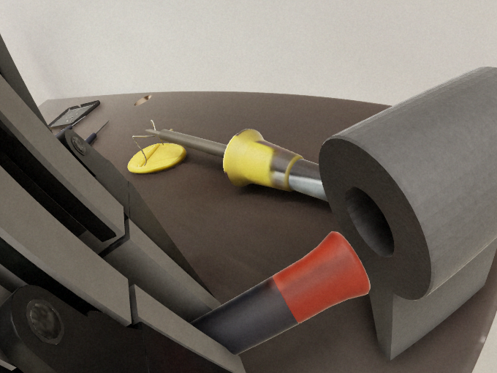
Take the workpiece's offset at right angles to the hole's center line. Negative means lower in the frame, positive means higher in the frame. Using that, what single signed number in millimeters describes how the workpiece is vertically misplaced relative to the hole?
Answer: -5.4 mm
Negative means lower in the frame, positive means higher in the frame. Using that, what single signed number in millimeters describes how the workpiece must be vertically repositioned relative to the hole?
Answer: +5.4 mm
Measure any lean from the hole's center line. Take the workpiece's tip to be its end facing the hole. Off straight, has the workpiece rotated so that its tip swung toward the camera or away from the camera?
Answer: Toward the camera
